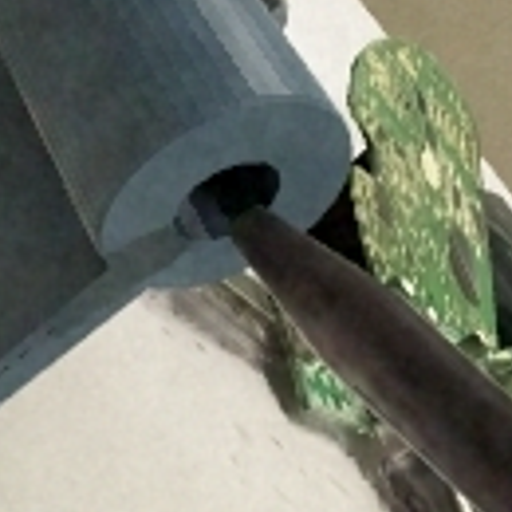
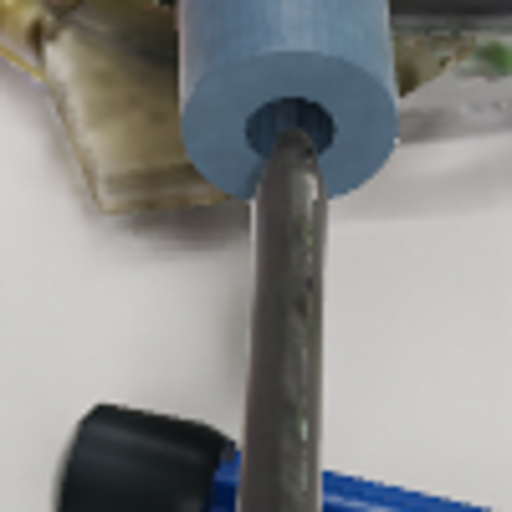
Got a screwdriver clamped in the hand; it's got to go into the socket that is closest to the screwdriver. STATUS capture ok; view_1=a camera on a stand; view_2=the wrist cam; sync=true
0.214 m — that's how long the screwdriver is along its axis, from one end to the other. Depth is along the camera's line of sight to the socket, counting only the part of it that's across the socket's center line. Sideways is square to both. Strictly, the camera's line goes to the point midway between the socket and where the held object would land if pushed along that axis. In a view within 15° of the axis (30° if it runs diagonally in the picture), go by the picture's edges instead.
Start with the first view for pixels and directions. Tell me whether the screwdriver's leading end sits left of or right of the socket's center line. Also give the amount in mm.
0 mm

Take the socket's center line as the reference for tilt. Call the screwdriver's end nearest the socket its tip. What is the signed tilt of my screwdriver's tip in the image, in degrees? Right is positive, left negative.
-11°

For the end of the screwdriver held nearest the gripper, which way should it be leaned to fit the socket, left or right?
left

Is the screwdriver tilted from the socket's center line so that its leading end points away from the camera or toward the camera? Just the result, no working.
away

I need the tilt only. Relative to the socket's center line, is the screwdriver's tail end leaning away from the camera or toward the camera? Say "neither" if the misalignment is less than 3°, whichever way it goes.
toward
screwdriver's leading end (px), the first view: (248, 223)
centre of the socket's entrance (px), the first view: (227, 202)
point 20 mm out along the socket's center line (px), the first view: (365, 435)
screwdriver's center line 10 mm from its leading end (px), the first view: (334, 309)
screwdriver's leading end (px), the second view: (293, 142)
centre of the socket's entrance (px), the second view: (290, 130)
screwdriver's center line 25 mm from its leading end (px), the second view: (287, 277)
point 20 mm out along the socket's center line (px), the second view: (299, 275)
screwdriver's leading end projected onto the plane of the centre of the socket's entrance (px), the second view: (292, 126)
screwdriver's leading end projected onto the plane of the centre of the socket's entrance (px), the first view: (234, 199)

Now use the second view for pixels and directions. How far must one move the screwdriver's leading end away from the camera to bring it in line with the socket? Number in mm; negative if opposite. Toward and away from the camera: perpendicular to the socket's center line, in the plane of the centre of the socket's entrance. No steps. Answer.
0
